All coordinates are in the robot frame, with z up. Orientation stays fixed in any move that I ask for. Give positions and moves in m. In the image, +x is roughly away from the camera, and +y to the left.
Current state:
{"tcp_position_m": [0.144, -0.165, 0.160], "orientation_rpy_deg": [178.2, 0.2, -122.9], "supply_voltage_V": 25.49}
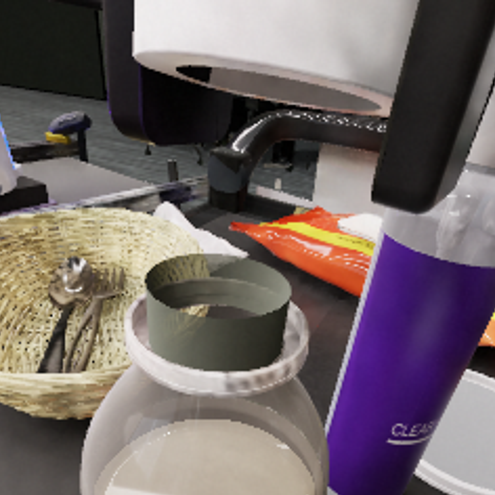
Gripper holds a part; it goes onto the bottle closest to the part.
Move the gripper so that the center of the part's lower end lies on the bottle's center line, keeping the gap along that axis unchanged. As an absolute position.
[0.152, -0.160, 0.160]
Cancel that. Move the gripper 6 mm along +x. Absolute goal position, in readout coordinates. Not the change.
[0.150, -0.165, 0.160]
